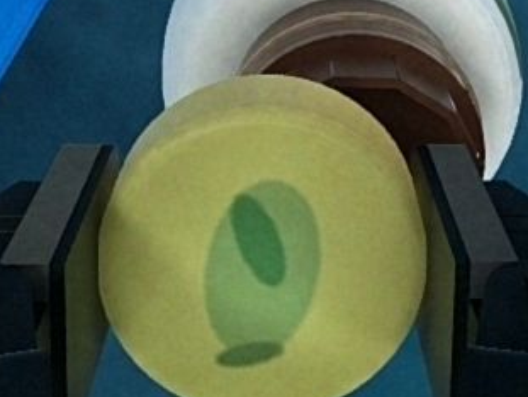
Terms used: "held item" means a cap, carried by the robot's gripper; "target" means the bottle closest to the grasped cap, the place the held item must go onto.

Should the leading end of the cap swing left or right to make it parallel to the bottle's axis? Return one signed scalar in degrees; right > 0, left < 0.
0
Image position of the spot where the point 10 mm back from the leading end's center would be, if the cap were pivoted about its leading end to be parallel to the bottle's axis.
(264, 250)
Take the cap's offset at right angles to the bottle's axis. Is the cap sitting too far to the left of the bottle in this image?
Yes
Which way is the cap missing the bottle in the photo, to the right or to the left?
It's missing it to the left.
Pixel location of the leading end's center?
(265, 215)
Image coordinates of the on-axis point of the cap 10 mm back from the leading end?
(263, 250)
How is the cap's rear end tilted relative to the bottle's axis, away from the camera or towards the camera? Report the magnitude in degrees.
0°
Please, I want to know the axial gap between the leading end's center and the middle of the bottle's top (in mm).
3.8
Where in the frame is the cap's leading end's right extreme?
(415, 207)
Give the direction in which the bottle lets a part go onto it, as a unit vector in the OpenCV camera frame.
[-0.04, -0.18, 0.98]
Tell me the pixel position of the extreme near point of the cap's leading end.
(257, 71)
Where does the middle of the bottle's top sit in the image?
(359, 194)
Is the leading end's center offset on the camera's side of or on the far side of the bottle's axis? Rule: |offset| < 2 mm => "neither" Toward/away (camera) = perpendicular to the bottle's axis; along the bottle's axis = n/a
neither
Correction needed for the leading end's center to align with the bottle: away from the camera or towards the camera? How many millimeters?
0.5 mm towards
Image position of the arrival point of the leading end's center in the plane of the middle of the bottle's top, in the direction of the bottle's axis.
(266, 203)
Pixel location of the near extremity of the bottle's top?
(355, 74)
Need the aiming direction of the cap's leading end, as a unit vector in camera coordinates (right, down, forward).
[-0.04, -0.17, 0.98]
